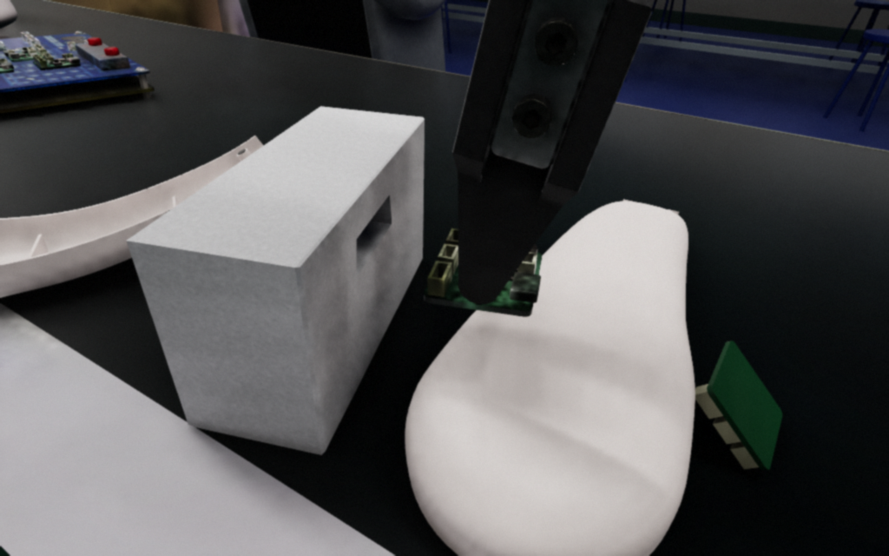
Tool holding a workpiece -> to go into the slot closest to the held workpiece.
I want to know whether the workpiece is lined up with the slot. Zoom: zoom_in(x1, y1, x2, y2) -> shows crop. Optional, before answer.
zoom_in(200, 130, 620, 550)
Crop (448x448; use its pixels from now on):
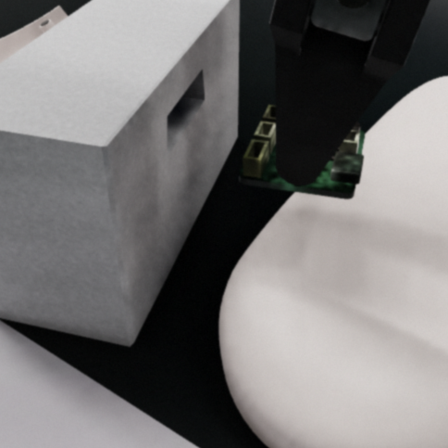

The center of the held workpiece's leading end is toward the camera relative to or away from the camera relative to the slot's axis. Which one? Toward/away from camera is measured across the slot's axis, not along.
Toward

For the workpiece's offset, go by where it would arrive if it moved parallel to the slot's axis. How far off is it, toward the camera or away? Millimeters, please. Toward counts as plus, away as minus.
+17.8 mm

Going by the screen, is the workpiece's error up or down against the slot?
The error is down on the screen.

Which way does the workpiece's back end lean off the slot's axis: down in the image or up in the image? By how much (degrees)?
Up, 1.2 deg

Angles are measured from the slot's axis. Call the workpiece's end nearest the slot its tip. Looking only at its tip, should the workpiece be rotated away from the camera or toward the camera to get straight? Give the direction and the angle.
Toward the camera, 1.7°

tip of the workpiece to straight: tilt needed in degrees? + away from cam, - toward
-1.7°

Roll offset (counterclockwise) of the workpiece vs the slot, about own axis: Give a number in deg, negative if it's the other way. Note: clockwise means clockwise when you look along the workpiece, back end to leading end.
+0.3
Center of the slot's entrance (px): x=186, y=108
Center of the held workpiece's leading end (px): x=252, y=140
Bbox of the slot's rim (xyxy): [167, 70, 204, 154]
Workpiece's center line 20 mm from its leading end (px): x=346, y=152
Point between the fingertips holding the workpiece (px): x=303, y=151
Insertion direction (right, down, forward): [-0.97, -0.15, 0.17]
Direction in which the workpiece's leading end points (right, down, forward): [-0.97, -0.13, 0.20]
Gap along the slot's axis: 20.9 mm
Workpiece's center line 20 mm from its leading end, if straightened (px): x=346, y=154
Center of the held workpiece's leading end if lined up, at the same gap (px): x=268, y=120
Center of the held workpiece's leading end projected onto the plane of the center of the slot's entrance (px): x=159, y=126
